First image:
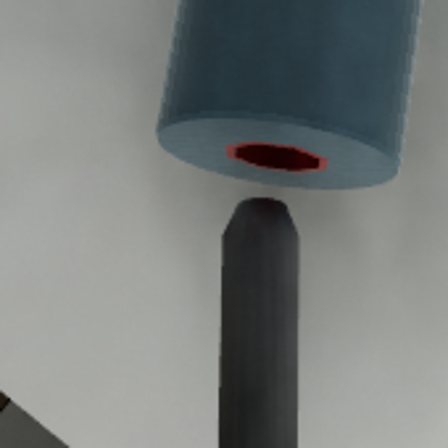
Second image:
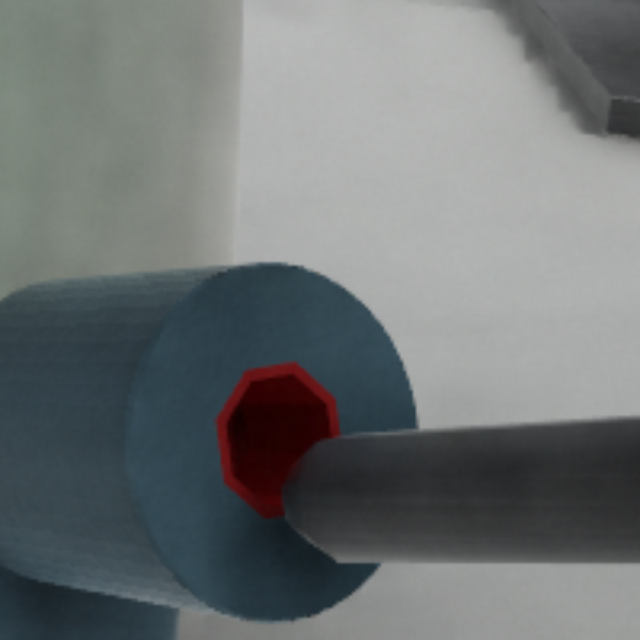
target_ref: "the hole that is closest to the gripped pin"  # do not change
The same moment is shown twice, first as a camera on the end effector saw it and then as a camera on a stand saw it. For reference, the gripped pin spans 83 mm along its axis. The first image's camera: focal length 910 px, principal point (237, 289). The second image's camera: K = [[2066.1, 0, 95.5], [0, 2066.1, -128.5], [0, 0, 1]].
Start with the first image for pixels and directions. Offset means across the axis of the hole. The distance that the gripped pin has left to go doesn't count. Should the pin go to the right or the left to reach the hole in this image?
The right

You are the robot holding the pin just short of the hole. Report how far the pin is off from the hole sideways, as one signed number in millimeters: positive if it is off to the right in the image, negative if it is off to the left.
-0.9 mm

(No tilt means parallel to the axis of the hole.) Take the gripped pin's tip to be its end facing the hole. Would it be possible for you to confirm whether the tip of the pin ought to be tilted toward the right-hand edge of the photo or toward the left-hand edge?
It ought to be tilted toward the right-hand edge.

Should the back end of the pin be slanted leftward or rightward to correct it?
It should be slanted leftward.

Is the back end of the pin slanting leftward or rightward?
It slants rightward.

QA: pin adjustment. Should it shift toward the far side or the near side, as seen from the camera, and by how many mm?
Near side, 3.8 mm

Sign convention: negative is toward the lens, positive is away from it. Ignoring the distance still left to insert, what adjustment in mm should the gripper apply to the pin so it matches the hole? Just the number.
-3.8

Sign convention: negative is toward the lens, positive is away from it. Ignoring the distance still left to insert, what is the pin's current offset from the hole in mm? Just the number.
3.8

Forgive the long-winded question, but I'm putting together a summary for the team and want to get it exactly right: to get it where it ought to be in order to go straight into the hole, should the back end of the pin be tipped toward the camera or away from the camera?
Away
